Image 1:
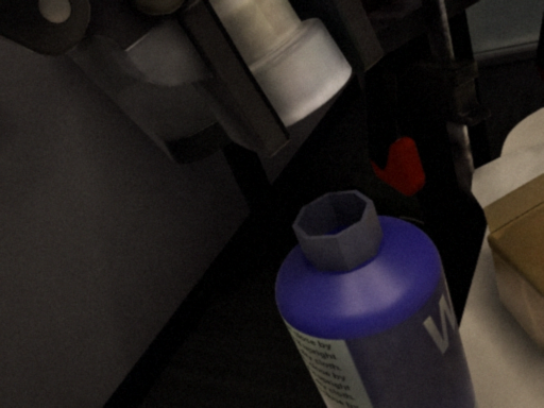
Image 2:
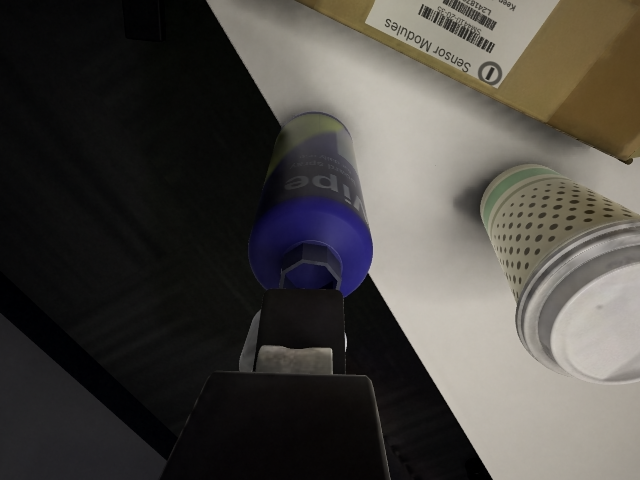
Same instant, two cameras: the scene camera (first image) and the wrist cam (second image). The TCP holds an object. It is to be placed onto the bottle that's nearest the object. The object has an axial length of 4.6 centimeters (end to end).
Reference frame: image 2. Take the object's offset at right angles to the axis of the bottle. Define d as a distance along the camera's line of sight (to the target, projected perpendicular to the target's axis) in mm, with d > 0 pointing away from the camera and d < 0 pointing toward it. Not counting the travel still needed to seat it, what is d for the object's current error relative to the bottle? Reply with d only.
-4.8

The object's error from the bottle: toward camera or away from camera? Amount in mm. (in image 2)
Toward camera, 4.8 mm.

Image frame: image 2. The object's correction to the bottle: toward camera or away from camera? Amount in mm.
Away from camera, 4.8 mm.

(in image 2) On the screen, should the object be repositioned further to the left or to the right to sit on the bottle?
It should be repositioned further to the right.

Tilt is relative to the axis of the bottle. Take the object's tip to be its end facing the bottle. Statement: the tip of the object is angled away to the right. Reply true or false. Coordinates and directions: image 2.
true

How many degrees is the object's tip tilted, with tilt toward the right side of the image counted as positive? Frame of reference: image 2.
10°

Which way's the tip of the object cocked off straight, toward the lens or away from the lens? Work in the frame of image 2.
Toward
